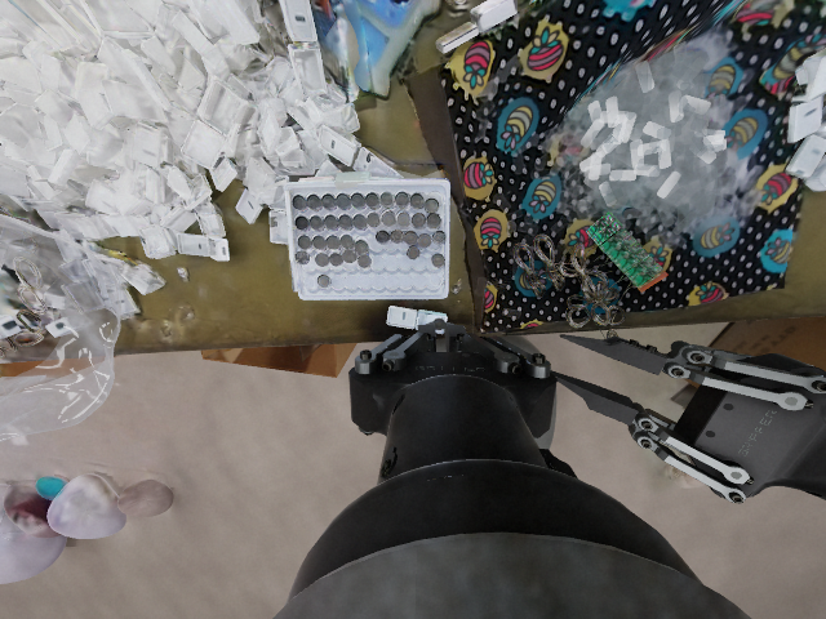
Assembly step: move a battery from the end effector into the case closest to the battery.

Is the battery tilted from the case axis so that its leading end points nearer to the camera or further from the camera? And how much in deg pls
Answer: Hard to tell from this view: probably between 73° nearer and 4° further. A closer look or another angle would help.

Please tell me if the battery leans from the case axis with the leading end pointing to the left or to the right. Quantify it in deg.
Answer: Unclear from this view: somewhere between 26° left and 52° right. I'd look again from closer, or from another side.

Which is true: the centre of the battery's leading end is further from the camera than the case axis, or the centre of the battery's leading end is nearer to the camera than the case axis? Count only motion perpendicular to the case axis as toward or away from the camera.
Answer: Nearer

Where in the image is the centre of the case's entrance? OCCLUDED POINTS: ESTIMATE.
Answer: (431, 323)

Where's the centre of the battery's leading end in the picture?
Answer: (438, 323)

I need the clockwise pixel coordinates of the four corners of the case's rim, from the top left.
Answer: (419, 313), (445, 317), (442, 333), (416, 328)

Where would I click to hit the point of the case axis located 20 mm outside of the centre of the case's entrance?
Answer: (431, 330)

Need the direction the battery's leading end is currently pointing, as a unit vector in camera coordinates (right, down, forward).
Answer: [0.05, -0.39, 0.92]

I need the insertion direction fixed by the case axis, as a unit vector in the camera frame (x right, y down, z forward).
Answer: [0.04, -0.26, 0.96]

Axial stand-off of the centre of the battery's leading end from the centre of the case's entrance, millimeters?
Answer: Can't tell exactly at this size: roughly 8 to 34 mm. A closer look would help.

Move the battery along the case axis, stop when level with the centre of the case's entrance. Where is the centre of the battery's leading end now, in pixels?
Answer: (438, 319)
